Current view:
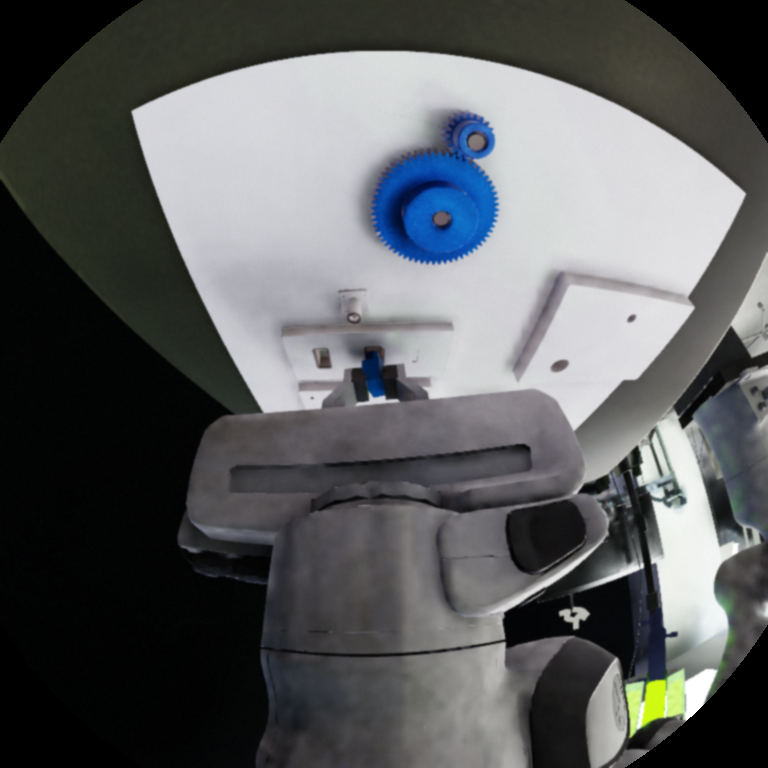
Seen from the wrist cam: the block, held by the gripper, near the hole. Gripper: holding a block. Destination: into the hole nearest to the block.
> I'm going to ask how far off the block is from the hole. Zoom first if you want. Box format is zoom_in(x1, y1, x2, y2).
zoom_in(330, 310, 430, 410)
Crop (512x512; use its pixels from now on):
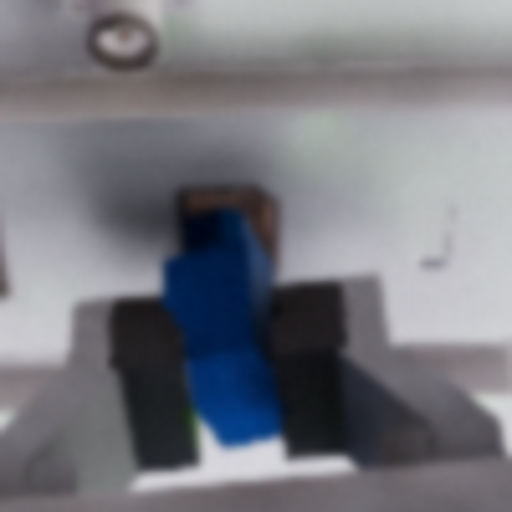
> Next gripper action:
Turn the block 19.3° clockwise, as seen from its back end. Then push it straight in.
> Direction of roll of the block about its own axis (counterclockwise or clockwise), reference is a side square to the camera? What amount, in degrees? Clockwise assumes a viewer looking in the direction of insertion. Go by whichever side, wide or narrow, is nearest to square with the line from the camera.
Counterclockwise, 18.7°
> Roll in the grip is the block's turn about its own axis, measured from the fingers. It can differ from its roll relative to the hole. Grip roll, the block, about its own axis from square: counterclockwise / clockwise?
Counterclockwise
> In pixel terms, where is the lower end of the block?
(230, 246)
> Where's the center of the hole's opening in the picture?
(230, 240)
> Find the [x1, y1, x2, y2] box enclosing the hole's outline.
[186, 192, 272, 285]
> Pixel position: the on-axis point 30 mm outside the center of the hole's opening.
(236, 423)
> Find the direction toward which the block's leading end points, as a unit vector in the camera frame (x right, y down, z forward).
[-0.06, -0.82, 0.57]
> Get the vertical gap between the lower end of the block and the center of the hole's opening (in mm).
0 mm
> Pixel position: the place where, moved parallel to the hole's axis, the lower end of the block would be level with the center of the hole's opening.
(230, 243)
